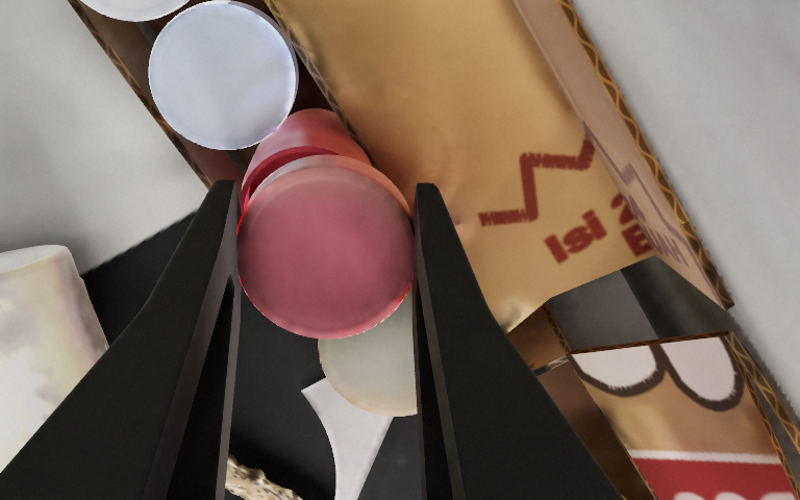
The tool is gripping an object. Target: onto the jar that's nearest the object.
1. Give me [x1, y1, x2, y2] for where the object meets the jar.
[140, 70, 440, 370]
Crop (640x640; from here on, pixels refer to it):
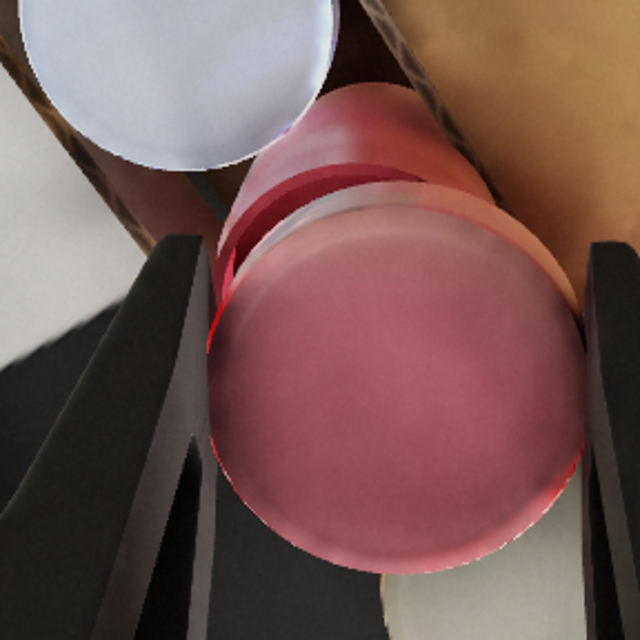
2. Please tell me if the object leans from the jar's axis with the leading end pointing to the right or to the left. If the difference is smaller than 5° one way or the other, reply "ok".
ok
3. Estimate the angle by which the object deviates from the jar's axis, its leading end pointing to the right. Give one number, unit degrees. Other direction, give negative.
1
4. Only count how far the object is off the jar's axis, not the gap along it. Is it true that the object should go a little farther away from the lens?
No
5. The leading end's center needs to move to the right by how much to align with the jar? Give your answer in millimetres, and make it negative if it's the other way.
-4.2
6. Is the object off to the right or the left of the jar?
It's off to the right.
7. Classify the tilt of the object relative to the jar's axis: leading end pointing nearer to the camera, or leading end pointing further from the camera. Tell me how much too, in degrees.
Further, 1°
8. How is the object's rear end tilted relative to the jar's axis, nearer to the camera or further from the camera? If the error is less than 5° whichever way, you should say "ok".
ok
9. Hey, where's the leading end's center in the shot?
[402, 363]
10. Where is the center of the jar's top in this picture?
[357, 306]
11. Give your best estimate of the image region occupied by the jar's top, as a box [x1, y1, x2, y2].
[210, 164, 502, 444]
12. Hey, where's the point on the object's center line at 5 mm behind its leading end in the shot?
[399, 381]
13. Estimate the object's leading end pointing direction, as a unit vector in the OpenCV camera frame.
[-0.03, -0.30, 0.95]
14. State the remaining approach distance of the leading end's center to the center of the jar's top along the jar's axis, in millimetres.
9.0 mm
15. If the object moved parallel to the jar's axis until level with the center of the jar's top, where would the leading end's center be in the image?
[404, 331]
